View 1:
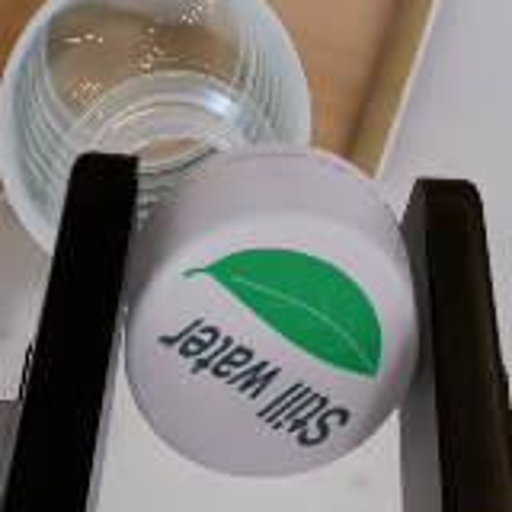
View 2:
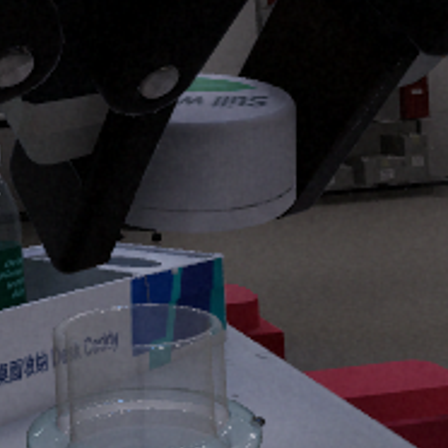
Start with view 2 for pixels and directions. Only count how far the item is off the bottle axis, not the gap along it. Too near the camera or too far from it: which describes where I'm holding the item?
Too far from it.

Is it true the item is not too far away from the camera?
No

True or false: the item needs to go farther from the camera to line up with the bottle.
False

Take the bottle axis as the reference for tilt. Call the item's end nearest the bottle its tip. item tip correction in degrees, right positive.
3.2

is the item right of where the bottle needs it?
yes

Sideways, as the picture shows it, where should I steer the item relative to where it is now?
Further left

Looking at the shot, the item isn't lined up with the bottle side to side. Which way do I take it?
Left

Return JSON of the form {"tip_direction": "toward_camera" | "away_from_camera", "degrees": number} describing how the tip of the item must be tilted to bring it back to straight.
{"tip_direction": "toward_camera", "degrees": 14.6}

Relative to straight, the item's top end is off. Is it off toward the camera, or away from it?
toward

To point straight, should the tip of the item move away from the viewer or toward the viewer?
toward
